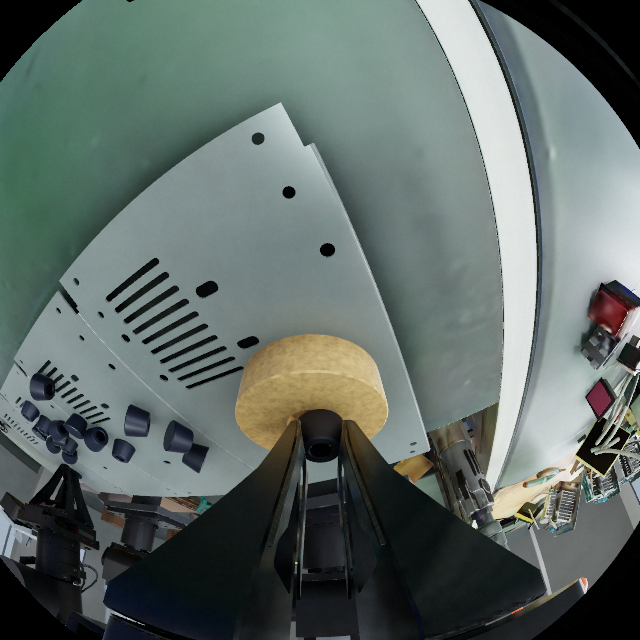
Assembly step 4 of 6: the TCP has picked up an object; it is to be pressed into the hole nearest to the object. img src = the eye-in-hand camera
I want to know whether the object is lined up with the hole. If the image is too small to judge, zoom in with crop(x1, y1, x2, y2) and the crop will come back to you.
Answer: crop(260, 360, 370, 470)
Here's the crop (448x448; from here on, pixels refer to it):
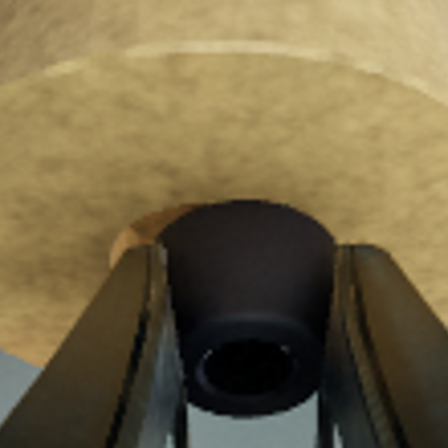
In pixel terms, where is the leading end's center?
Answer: [243, 269]
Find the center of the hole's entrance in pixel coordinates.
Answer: [212, 261]
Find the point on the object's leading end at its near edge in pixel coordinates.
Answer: [241, 195]
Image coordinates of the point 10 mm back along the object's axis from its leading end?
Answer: [247, 349]
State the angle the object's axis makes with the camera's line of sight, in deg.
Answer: 45
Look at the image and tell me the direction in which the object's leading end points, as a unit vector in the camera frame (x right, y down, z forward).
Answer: [-0.03, -0.38, 0.92]
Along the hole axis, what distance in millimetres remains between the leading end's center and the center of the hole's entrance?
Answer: 3.1 mm
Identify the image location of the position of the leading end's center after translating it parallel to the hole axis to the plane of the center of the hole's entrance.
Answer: [242, 242]
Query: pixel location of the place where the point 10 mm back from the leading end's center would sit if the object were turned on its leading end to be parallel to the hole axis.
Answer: [249, 363]
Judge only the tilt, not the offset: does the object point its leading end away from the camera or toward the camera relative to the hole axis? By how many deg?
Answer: 13 degrees away
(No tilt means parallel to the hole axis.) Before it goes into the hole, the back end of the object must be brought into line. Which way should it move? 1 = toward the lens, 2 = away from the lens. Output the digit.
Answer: 2
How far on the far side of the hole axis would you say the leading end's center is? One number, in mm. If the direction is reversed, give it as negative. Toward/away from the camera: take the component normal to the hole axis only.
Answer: -3.0
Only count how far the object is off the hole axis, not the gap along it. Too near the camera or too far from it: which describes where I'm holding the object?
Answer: Too near the camera.
